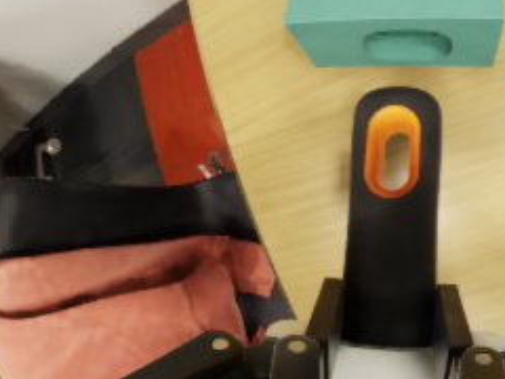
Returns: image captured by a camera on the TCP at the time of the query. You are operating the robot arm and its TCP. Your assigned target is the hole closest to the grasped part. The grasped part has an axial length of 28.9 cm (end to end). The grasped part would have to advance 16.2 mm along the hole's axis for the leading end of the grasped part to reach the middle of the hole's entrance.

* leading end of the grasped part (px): (399, 91)
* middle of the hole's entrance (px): (406, 46)
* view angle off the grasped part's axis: 67 degrees
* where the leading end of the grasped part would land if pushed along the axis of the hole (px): (401, 57)
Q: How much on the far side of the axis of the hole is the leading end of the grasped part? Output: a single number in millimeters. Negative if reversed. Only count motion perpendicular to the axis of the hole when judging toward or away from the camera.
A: 11
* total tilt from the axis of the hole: 1 degree
